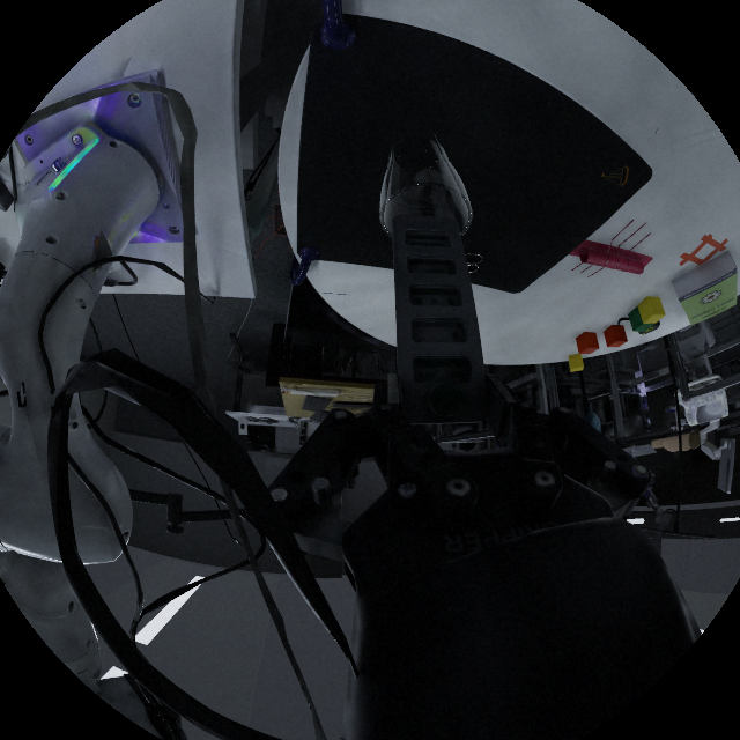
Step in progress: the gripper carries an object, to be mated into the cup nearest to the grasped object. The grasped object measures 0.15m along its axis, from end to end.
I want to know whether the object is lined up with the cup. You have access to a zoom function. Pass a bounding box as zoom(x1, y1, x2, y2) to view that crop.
zoom(230, 70, 620, 460)
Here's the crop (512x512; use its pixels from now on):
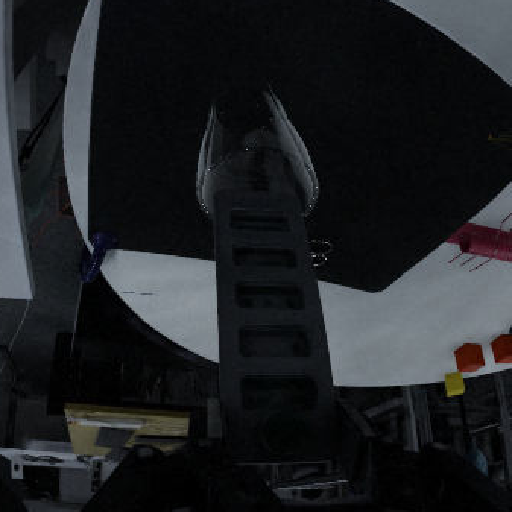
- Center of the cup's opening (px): [257, 195]
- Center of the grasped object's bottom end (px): [255, 193]
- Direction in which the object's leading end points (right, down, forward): [0.01, -0.95, 0.31]
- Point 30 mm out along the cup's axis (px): [263, 229]
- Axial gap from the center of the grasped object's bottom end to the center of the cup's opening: 17.1 mm
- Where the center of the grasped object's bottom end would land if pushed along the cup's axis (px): [252, 174]
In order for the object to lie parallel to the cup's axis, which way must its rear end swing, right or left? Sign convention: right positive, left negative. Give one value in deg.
-0.4
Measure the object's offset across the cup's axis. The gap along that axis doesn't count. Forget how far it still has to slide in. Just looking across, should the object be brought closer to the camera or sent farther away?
farther away
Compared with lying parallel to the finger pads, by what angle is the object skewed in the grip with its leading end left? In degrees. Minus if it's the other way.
+1.0
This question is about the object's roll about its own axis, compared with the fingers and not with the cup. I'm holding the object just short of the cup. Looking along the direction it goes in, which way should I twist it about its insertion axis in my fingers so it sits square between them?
Counterclockwise
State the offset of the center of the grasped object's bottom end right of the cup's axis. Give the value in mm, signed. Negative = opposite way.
-1.5
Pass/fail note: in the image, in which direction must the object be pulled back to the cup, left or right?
Right
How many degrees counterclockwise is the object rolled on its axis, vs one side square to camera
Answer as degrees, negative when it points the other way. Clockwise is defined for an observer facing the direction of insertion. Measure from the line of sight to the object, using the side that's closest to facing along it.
-14.3
